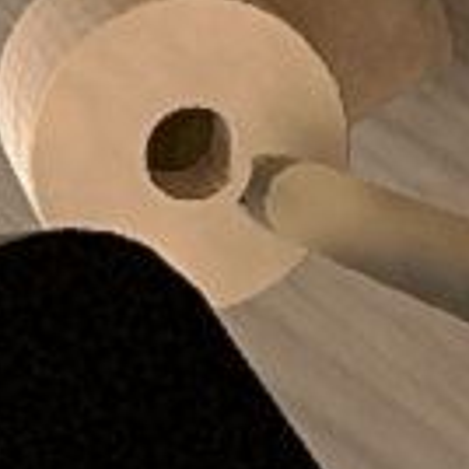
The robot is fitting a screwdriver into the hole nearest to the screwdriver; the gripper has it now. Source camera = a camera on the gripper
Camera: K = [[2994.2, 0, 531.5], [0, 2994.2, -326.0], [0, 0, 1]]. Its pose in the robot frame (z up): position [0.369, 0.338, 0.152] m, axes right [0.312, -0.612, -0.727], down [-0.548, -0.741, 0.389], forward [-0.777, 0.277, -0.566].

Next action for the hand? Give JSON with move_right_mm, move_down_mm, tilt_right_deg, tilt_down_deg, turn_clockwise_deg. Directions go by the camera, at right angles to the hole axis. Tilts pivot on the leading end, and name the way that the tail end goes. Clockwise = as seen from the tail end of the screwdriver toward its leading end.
{"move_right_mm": -5.7, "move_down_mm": -2.7, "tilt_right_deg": -5, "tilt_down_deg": 4, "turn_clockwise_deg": 0}

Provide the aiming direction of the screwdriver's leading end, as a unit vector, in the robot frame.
[-0.86, 0.43, -0.26]

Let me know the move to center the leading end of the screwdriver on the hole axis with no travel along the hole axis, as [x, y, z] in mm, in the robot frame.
[1.0, 4.9, 3.8]

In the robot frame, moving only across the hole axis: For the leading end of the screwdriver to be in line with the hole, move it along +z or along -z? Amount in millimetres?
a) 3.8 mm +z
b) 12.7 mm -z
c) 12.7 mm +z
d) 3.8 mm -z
a

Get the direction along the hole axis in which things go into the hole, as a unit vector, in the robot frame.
[-0.82, 0.45, -0.37]

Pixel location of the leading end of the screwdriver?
(260, 185)

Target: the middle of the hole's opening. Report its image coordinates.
(192, 153)

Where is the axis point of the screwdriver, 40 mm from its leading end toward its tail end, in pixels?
(404, 243)

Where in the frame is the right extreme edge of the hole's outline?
(239, 151)

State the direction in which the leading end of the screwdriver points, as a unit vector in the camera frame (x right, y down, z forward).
[-0.35, 0.05, 0.94]

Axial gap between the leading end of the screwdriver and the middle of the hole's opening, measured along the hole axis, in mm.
Unclear when looking along the axis: roughly 0 to 15 mm. A look from the side would settle it.

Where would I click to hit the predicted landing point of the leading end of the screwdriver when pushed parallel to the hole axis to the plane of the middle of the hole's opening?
(257, 181)

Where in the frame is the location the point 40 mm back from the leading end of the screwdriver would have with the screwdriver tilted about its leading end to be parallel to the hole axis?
(356, 289)
